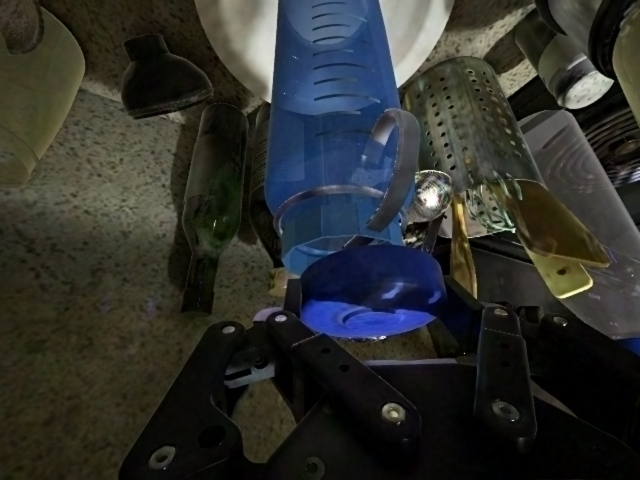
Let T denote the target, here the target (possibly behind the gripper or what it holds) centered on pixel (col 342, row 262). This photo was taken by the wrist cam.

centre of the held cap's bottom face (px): x=368, y=280
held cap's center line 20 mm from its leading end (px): x=373, y=316
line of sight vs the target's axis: 68 degrees
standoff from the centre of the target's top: 11.6 mm
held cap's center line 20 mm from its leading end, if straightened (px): x=373, y=318
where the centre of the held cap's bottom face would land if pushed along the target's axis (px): x=366, y=260
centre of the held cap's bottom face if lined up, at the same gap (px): x=343, y=282

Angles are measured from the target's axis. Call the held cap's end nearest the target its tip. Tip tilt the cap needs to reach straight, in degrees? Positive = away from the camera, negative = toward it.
-9°

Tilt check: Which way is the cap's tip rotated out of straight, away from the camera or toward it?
The tip is rotated 9° away from the camera.

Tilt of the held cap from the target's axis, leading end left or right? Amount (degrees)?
left, 1 degree

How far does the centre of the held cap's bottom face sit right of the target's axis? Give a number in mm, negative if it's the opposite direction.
13.4

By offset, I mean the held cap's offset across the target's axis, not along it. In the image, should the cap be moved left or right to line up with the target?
Left
